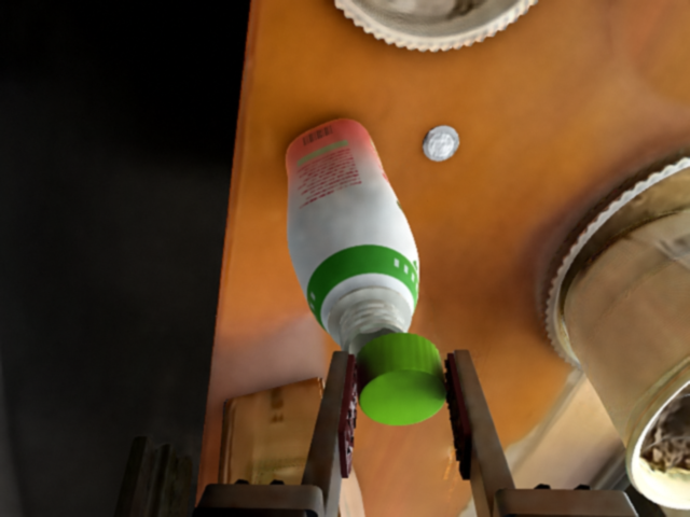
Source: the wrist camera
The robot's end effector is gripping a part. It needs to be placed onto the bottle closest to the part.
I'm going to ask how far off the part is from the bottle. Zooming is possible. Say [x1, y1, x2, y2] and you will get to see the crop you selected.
[310, 290, 470, 450]
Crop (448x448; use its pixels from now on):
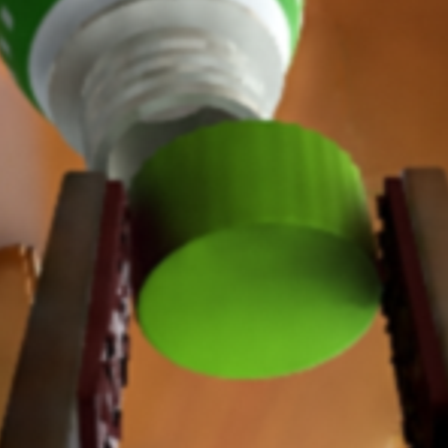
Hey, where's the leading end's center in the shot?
(242, 205)
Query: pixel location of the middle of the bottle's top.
(183, 161)
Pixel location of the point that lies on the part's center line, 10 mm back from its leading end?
(253, 265)
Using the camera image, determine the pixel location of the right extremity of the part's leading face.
(363, 183)
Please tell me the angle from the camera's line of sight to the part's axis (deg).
49
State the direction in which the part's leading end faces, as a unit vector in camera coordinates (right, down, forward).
[-0.04, -0.58, 0.81]
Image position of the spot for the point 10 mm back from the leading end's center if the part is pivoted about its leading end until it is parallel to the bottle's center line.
(258, 263)
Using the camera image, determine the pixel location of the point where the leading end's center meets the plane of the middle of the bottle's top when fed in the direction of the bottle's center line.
(231, 160)
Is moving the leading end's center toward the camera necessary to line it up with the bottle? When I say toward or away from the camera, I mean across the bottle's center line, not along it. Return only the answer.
Yes
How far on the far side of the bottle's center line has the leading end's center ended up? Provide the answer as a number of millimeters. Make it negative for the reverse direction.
2.0
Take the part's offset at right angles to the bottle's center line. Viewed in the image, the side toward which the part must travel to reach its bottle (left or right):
Left
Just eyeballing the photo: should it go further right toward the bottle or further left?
It should go further left.
